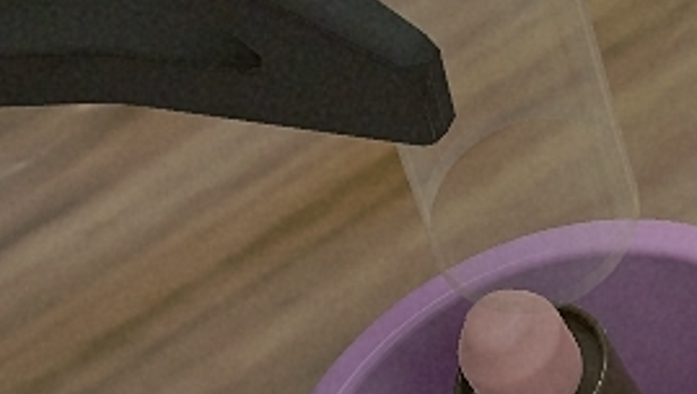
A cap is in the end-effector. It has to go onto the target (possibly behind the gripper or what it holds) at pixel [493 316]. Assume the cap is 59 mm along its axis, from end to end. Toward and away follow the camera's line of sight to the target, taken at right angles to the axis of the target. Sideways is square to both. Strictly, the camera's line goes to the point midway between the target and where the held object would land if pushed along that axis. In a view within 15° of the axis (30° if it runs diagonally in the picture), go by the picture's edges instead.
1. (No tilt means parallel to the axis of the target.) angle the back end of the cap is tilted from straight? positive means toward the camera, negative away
+11°
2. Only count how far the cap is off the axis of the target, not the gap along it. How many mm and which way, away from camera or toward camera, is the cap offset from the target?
2.0 mm away from the camera.
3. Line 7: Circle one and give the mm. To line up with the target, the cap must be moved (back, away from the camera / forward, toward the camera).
Forward, toward the camera, 2.0 mm
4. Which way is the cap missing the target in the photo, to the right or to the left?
It's missing it to the right.
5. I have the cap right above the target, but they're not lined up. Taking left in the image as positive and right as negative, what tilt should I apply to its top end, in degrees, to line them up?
7°
